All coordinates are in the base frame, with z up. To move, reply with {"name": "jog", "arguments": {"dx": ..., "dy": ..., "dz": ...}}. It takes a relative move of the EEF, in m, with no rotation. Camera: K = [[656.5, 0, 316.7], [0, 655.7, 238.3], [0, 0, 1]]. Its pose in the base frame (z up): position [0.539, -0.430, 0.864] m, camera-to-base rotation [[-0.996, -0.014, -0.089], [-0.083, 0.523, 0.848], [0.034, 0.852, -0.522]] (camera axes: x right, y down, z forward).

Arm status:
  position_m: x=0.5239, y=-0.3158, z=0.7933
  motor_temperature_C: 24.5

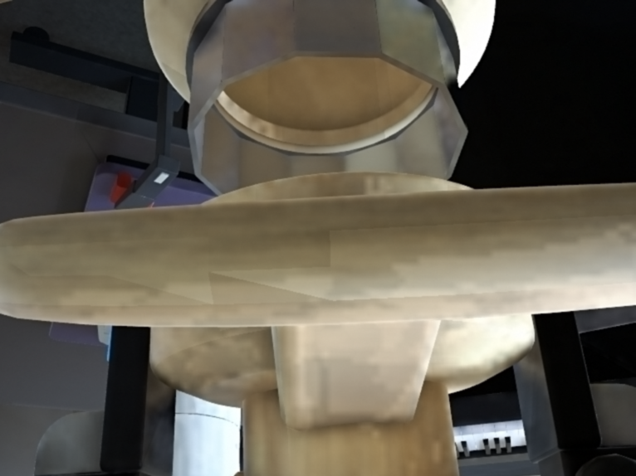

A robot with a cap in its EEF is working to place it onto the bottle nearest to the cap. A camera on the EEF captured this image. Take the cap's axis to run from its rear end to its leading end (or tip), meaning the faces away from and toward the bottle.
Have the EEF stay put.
{"name": "jog", "arguments": {"dx": 0.0000, "dy": 0.0000, "dz": 0.0000}}
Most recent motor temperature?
24.5 C
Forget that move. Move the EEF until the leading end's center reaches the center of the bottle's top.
{"name": "jog", "arguments": {"dx": -0.0003, "dy": 0.0044, "dz": -0.0287}}
